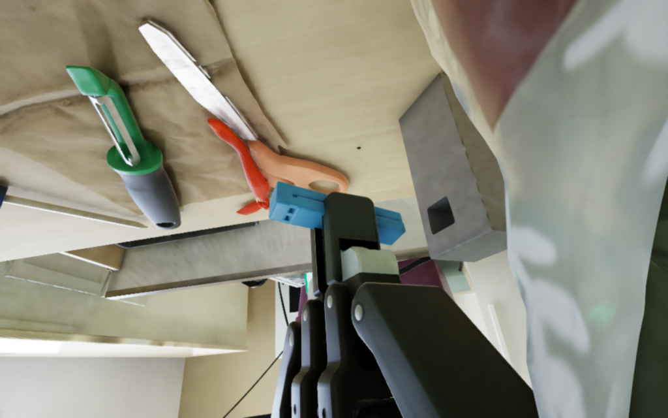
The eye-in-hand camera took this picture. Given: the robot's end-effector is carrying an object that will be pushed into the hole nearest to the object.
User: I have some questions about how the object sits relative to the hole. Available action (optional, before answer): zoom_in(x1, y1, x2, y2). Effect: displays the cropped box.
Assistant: zoom_in(360, 150, 500, 290)
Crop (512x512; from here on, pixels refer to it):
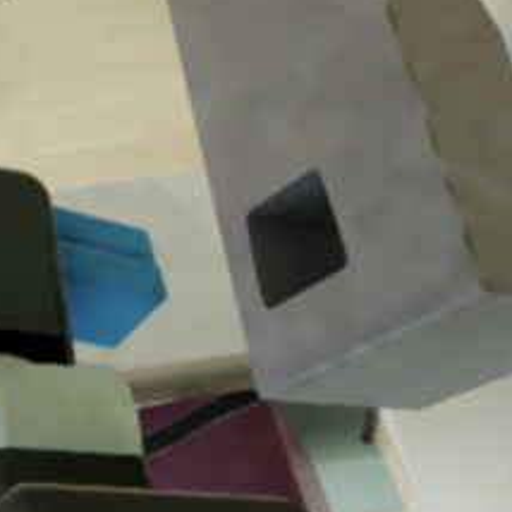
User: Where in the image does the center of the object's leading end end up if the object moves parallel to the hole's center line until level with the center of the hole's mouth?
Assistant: (320, 312)
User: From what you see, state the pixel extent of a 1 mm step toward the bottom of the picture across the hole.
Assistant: 6.9
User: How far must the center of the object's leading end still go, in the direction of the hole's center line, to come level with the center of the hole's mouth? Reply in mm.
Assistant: 30.9 mm
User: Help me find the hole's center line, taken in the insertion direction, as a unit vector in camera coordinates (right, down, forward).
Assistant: [0.91, 0.12, 0.40]
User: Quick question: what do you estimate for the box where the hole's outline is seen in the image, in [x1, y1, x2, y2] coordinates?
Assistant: [241, 163, 349, 312]
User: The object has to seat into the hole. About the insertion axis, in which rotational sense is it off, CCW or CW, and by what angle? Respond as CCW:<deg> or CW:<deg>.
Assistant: CCW:12
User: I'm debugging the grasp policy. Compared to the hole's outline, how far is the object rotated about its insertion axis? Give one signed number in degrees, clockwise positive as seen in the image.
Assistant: -12°
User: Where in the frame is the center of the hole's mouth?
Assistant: (292, 239)
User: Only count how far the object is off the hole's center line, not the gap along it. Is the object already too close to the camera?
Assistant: Yes
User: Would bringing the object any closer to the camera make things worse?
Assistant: Yes
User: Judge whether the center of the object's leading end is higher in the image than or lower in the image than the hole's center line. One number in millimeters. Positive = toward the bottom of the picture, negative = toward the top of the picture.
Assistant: 9.7
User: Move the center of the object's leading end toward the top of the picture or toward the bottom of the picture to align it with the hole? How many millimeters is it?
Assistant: Up, 9.7 mm
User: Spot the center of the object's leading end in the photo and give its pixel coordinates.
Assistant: (137, 290)
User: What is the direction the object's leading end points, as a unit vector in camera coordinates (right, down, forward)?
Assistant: [0.91, 0.21, 0.37]
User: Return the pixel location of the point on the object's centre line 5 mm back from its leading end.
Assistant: (104, 283)
